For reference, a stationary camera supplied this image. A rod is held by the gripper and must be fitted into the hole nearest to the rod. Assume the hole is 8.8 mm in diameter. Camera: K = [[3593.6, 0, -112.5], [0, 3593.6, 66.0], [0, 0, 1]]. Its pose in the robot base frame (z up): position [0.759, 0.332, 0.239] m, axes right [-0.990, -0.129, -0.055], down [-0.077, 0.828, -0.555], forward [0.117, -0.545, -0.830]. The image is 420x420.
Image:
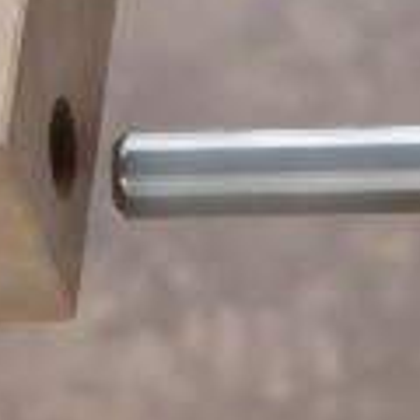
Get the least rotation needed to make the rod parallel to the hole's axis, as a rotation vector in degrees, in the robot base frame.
[-1, 7, -4]
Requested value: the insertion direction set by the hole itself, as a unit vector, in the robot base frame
[0.98, 0.00, -0.21]
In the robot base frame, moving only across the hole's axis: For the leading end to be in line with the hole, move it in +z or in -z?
+z
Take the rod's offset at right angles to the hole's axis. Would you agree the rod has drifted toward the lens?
No
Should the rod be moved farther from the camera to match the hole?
No
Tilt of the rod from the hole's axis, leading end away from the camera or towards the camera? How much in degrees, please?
8 deg towards
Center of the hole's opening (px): (63, 149)
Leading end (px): (114, 175)
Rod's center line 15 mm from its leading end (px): (297, 170)
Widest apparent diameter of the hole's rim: 108 px
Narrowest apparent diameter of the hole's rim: 27 px
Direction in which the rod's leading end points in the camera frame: [-0.99, 0.03, 0.15]
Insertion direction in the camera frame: [-0.96, 0.04, 0.29]
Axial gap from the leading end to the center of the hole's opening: 3.1 mm
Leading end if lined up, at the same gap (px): (100, 148)
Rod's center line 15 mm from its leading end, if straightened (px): (294, 169)
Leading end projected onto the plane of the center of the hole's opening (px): (78, 176)
